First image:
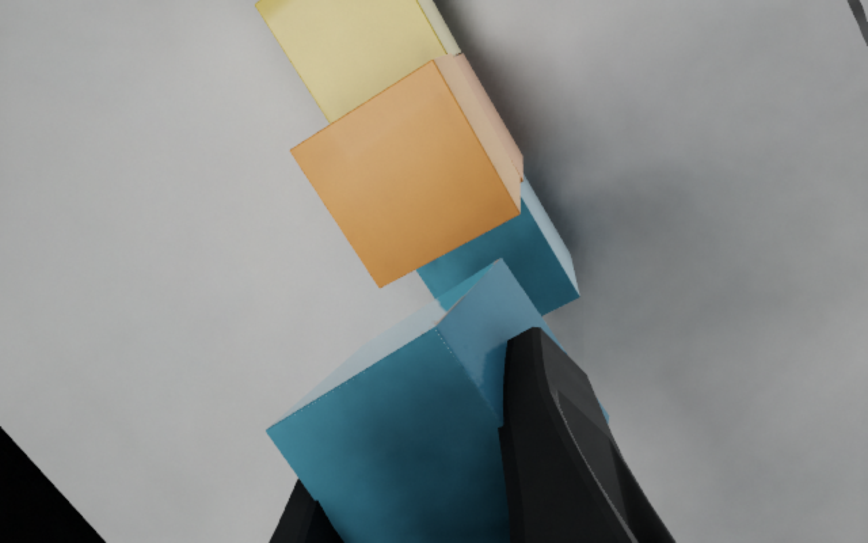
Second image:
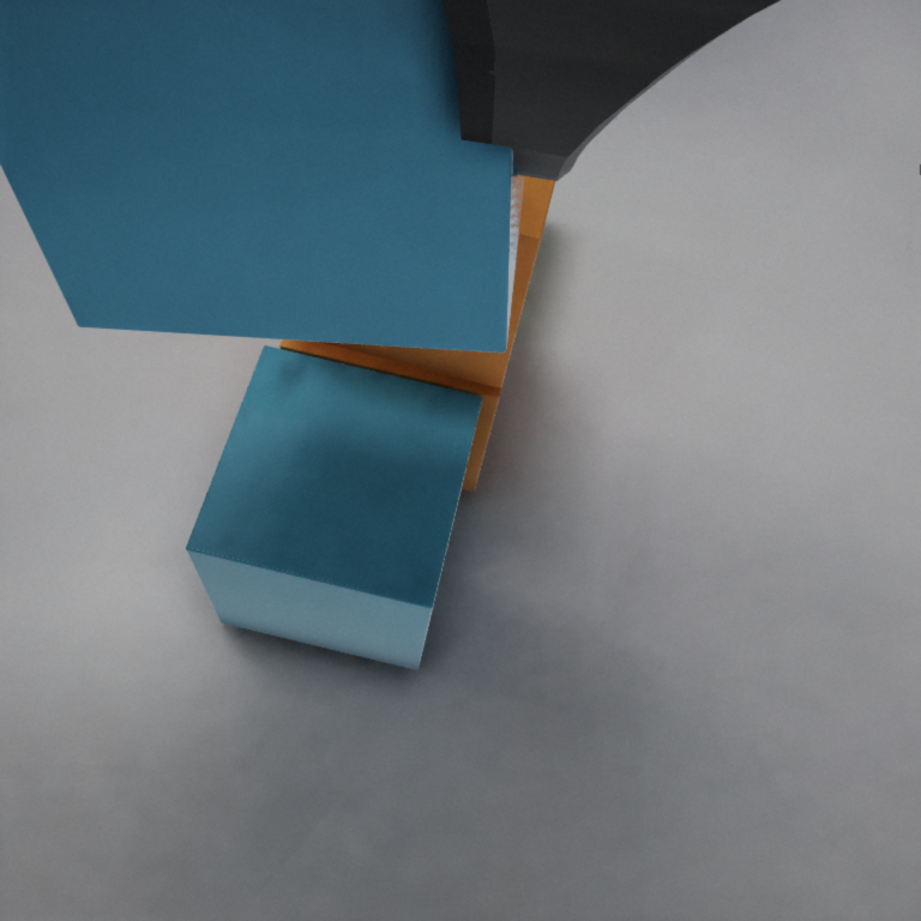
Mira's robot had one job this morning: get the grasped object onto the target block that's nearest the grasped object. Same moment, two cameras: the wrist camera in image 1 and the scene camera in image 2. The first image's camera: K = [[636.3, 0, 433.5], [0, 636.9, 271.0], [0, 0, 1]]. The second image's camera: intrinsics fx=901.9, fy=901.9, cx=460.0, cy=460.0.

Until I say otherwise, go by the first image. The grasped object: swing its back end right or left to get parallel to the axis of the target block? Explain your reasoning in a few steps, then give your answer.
Leading end at [480, 378]
30 mm back along its center line: [433, 451]
If it were straight, that would be at [470, 465]
The difference has a component of 38.4 px left
At about 5.7 px/mm, that's 38.4 / 5.7 = 6.7 mm
Its back end leans asin(6.7 / 30) = 13° that way, so its leading end points right
So: Right

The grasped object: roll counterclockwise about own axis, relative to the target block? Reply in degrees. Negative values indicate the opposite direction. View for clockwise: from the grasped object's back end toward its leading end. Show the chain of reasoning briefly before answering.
Across its leading end, its midline runs from [428, 303] to [531, 452]
Matched to the target block, that would run from [435, 299] to [523, 455]
So it's rolled about 6° counterclockwise
So: +6

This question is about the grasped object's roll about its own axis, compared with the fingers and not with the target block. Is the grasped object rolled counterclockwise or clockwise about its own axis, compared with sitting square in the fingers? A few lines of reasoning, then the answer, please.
Across its leading end, its midline runs from [428, 303] to [531, 452]
Square in the fingers, that would run from [435, 299] to [524, 455]
So it's rolled about 6° counterclockwise
So: Counterclockwise

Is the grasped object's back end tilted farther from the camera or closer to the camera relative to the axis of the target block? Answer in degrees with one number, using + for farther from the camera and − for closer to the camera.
-3
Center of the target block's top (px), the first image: [491, 274]
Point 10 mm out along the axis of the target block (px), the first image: [490, 286]
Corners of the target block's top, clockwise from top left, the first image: [402, 251], [516, 186], [581, 297], [469, 353]
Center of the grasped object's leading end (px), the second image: [330, 207]
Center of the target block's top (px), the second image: [342, 468]
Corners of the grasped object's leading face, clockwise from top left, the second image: [198, 98], [531, 111], [506, 355], [77, 328]
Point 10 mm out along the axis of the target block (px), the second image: [341, 439]
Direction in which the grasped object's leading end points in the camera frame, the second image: [0.02, 0.62, 0.79]
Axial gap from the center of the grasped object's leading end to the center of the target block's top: 62.3 mm
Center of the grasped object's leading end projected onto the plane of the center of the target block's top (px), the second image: [341, 469]
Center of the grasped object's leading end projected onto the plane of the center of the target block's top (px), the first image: [491, 275]
